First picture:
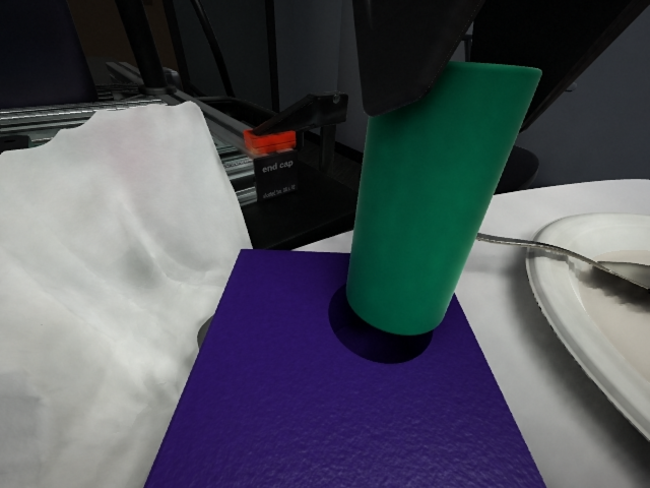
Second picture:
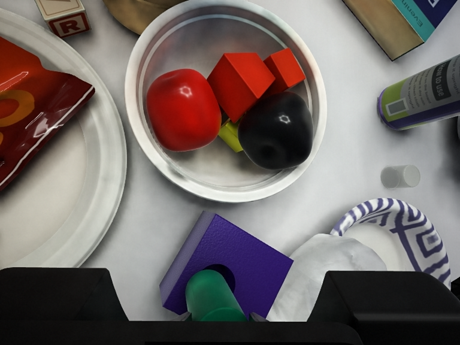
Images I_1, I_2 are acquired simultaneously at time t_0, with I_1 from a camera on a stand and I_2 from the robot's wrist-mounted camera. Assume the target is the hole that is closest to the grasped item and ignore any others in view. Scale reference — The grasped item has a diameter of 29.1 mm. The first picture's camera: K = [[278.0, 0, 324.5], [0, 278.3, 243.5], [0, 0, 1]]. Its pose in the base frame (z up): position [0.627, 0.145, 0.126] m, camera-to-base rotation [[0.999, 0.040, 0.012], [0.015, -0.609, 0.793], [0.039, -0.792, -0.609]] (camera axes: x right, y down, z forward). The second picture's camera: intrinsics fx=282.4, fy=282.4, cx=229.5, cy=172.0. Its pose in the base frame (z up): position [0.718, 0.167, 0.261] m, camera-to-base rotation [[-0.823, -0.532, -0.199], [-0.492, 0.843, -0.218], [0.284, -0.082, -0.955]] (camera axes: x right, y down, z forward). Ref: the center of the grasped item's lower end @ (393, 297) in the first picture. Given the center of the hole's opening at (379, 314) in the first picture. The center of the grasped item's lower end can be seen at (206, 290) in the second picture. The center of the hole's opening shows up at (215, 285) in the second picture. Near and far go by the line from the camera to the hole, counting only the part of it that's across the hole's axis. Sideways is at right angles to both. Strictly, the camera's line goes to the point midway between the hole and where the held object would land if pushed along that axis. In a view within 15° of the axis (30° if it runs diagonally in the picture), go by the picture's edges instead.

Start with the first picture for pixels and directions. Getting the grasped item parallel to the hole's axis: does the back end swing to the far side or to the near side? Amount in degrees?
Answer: Near side, 6°

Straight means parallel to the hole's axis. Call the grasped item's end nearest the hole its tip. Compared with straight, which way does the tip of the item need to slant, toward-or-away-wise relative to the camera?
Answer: Away from the camera

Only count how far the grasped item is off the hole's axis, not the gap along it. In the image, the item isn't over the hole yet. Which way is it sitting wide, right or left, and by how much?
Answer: Right, 2.6 mm

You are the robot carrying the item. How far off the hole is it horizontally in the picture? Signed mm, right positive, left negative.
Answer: +2.6 mm

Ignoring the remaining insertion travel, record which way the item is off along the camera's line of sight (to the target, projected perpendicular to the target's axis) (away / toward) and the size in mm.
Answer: Away, 6.5 mm

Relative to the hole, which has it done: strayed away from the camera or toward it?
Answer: away
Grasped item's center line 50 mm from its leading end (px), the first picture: (440, 113)
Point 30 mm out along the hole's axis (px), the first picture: (401, 227)
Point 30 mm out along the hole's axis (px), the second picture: (226, 300)
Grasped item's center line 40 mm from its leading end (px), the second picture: (216, 319)
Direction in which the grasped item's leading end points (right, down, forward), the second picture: [-0.22, 0.01, 0.98]
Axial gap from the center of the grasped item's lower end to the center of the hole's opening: 1.5 mm
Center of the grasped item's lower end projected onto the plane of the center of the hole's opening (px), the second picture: (205, 289)
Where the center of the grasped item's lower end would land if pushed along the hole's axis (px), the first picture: (392, 300)

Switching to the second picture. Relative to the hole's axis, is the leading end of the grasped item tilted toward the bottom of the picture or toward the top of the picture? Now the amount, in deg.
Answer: Up, 4°
